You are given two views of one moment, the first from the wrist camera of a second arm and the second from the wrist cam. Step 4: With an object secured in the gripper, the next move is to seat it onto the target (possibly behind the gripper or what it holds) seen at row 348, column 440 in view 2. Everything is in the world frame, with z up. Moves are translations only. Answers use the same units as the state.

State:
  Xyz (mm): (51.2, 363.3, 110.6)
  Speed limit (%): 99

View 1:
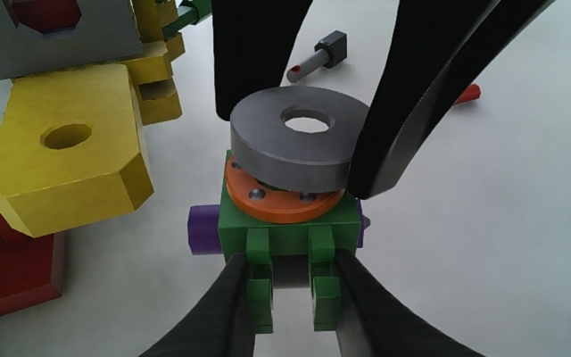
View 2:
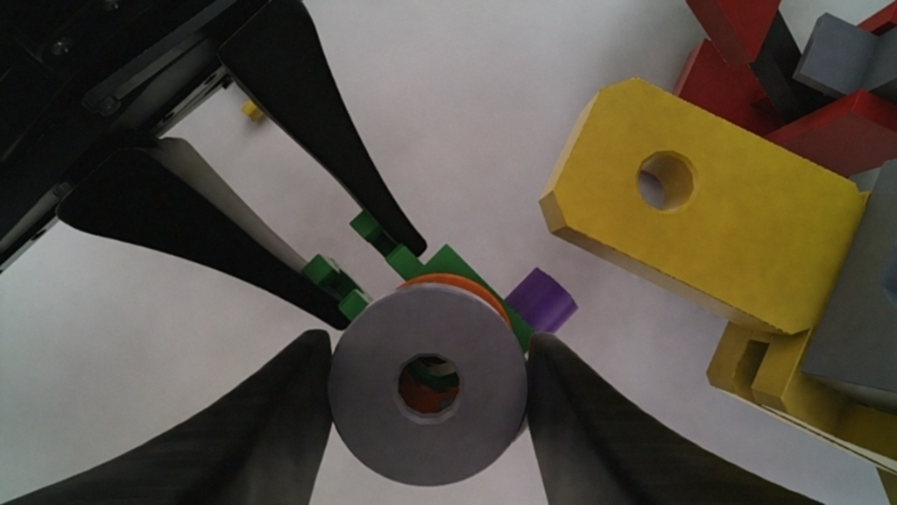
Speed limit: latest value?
99%
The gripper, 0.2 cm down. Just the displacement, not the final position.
(0.0, 0.0, -2.0)
